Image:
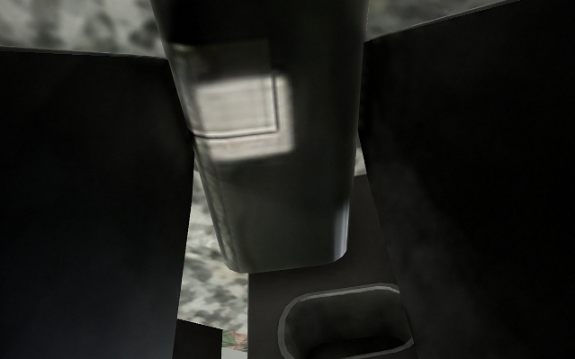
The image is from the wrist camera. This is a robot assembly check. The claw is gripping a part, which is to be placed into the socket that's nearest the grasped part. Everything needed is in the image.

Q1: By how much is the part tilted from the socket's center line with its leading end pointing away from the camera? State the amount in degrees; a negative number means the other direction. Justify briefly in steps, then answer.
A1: If it were straight, the part would be seen about 39° from end-on
It's seen about 37° from end-on
Its tail end leans 39 - 37 = 2° toward the camera, so its leading end points away from the camera
=> +2
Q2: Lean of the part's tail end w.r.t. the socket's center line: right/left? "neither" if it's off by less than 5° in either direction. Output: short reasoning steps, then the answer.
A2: Leading end at (285, 246)
30 mm back along its center line: (272, 121)
If it were straight, that would be at (244, 123)
The difference has a component of 28.0 px right
At about 6.86 px/mm, that's 28.0 / 6.86 = 4.1 mm
Its tail end leans asin(4.1 / 30) = 8° that way, so its leading end points left
=> right
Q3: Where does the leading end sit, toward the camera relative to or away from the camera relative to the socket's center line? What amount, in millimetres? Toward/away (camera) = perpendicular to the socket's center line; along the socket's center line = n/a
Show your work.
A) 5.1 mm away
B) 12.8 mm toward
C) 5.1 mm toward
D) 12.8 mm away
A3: Leading end at (285, 246), socket at (349, 321)
Gap along the axis ≈ 10.7 mm
Pushed straight in, it lands at (295, 277)
Its miss has a component of 57.3 px away from the camera
Scale that way ≈ 4.46 px/mm
Offset = 57.3 / 4.46 = 12.8 mm
=> D
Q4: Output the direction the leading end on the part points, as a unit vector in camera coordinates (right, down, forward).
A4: [0.06, 0.72, 0.70]
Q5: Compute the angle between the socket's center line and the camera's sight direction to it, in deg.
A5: 28°
